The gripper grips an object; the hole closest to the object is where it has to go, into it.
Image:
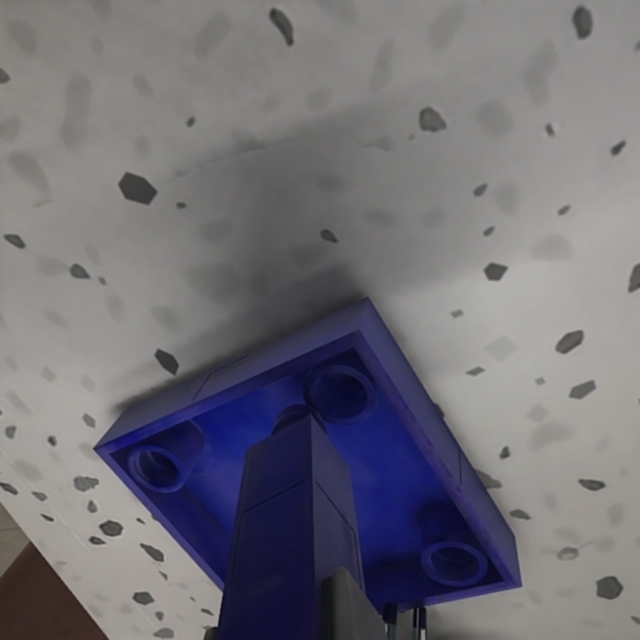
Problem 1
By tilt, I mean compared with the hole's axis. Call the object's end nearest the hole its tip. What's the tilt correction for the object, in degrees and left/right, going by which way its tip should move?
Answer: 11° right
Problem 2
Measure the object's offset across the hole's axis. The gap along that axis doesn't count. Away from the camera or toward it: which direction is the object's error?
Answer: Away from the camera.
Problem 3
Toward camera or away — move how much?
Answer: 14.9 mm toward the camera.
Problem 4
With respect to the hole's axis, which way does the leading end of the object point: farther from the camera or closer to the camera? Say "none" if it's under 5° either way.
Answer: Farther
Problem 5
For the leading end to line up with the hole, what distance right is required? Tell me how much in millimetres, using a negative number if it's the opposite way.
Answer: 13.2
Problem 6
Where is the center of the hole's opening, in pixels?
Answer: (339, 396)
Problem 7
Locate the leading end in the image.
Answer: (298, 422)
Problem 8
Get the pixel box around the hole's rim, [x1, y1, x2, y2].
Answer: [311, 372, 367, 419]
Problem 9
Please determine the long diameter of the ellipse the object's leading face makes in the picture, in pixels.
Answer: 47
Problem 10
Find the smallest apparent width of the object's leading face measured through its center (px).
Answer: 40
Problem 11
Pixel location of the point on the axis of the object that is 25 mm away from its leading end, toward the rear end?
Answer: (298, 457)
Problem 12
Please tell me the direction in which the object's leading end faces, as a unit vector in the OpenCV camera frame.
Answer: [-0.03, -0.38, 0.93]
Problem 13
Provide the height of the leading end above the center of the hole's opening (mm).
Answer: 7.8
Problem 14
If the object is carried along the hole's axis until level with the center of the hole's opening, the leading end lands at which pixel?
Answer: (302, 412)
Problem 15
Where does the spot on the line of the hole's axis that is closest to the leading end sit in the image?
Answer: (336, 406)
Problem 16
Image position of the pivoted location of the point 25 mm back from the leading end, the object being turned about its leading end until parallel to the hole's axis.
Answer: (284, 462)
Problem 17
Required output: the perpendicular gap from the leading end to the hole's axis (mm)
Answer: 19.9
